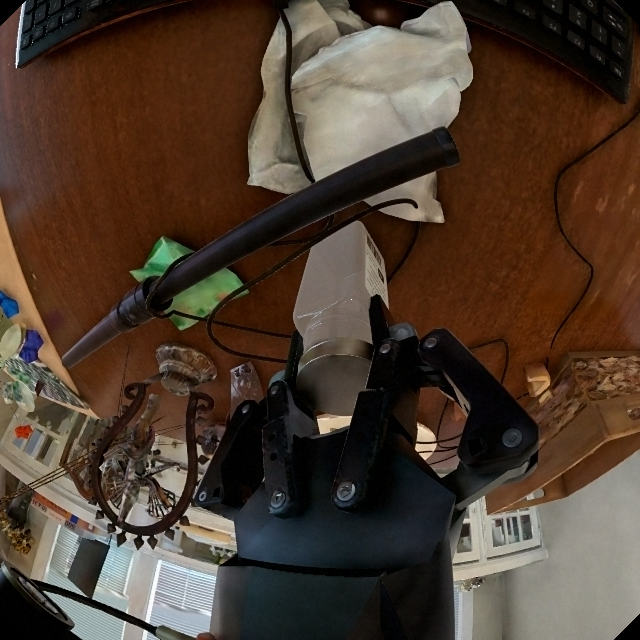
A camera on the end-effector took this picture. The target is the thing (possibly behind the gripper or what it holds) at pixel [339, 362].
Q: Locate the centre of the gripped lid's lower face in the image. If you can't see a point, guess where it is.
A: [344, 372]
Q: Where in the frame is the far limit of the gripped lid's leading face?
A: [342, 401]
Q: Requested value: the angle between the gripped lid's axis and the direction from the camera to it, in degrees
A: 46
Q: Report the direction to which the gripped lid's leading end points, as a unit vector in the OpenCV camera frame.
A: [0.11, -0.59, 0.80]
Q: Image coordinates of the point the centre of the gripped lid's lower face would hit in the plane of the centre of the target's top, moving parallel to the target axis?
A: [344, 366]
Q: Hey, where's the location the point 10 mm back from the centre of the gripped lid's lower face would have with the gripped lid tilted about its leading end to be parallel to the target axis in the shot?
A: [343, 389]
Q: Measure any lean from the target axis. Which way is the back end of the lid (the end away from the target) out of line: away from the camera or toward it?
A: Toward it
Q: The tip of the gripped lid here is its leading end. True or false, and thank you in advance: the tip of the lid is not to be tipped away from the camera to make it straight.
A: True
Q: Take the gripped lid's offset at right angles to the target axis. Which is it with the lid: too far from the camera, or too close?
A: Too far from the camera, 2.8 mm.
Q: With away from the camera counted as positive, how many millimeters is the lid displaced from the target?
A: 2.8 mm
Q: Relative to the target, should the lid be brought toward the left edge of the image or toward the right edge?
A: It should be brought toward the left edge.
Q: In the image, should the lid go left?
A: Yes
